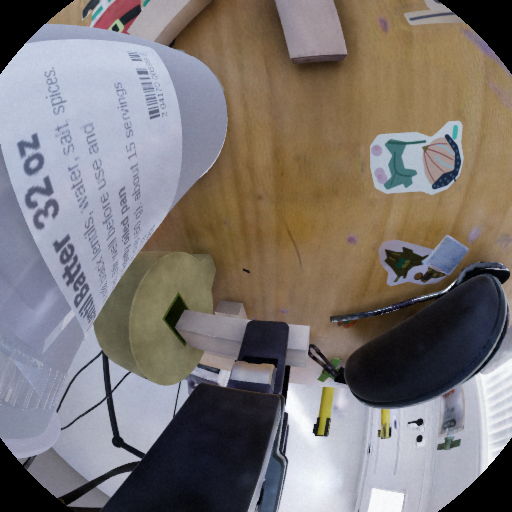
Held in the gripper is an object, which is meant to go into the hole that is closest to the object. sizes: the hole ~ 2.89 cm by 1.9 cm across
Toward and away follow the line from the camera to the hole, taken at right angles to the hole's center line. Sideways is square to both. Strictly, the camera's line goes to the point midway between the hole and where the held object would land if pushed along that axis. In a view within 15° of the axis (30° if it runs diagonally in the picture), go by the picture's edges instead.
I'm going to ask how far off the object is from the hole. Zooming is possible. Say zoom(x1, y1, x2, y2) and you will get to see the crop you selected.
zoom(140, 220, 350, 430)
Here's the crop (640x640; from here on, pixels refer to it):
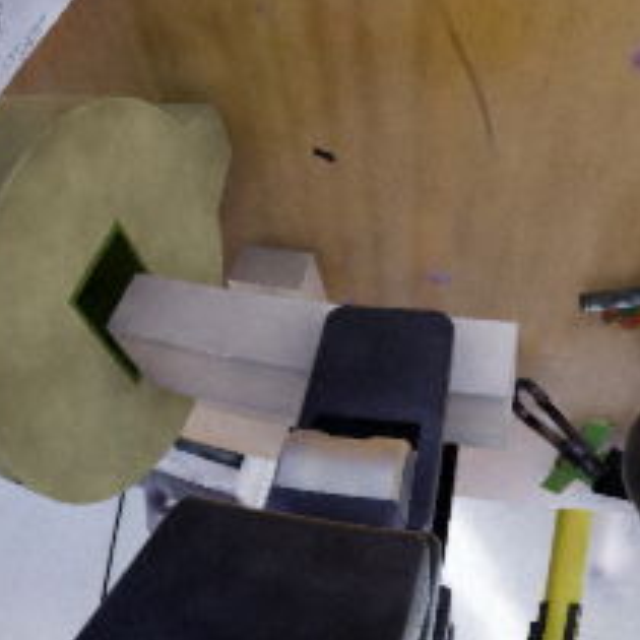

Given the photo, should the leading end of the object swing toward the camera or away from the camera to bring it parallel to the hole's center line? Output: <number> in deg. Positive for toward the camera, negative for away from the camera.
0.2

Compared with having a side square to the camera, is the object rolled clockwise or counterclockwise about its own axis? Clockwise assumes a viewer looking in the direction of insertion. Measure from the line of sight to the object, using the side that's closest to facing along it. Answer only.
clockwise

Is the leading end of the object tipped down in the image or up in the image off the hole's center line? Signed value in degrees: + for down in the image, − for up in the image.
-0.6

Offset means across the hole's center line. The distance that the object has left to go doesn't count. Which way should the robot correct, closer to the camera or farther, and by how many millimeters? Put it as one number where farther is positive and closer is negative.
-3.9 mm

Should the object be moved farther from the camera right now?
No

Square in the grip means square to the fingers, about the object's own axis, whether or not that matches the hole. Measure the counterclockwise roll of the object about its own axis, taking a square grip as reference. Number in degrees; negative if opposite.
0.6
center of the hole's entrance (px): (126,306)
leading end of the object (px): (143,331)
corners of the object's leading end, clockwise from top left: (135,271), (177,335), (152,386), (104,327)
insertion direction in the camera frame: [-0.96, -0.02, 0.30]
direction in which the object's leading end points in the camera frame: [-0.95, -0.03, 0.30]
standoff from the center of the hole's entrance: 3.0 mm
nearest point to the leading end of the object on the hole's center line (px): (137,309)
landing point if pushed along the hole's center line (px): (132,329)
